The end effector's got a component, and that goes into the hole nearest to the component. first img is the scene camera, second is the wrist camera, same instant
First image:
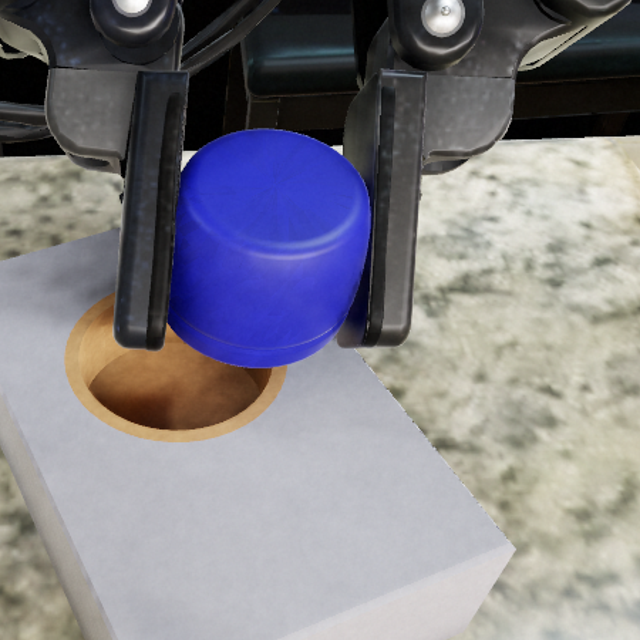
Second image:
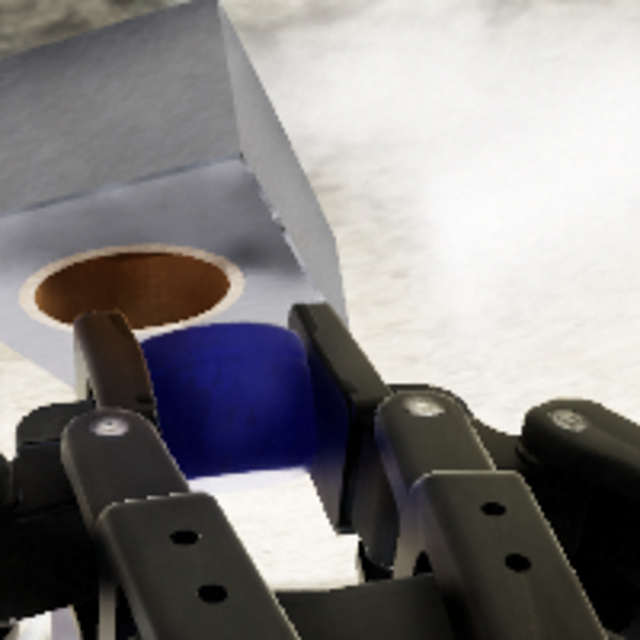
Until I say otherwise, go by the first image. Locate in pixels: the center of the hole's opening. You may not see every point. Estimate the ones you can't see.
[175, 355]
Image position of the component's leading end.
[250, 299]
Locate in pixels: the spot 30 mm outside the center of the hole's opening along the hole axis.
[182, 209]
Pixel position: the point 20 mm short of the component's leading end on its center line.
[268, 205]
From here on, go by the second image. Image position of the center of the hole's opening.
[132, 294]
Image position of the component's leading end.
[209, 345]
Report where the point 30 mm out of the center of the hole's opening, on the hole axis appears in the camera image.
[143, 470]
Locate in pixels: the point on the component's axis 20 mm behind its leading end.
[222, 468]
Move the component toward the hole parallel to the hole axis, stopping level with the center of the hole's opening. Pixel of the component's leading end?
[203, 285]
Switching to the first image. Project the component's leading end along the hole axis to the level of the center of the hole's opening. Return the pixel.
[244, 344]
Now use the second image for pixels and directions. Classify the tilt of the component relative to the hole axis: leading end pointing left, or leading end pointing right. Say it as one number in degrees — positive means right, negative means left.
-1
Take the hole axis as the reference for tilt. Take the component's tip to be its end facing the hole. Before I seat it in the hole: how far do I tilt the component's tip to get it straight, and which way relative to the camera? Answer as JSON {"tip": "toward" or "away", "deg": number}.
{"tip": "away", "deg": 6}
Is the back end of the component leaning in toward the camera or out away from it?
away
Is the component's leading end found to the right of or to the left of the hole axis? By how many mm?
right, 12 mm
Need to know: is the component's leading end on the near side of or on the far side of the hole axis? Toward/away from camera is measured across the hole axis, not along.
near side
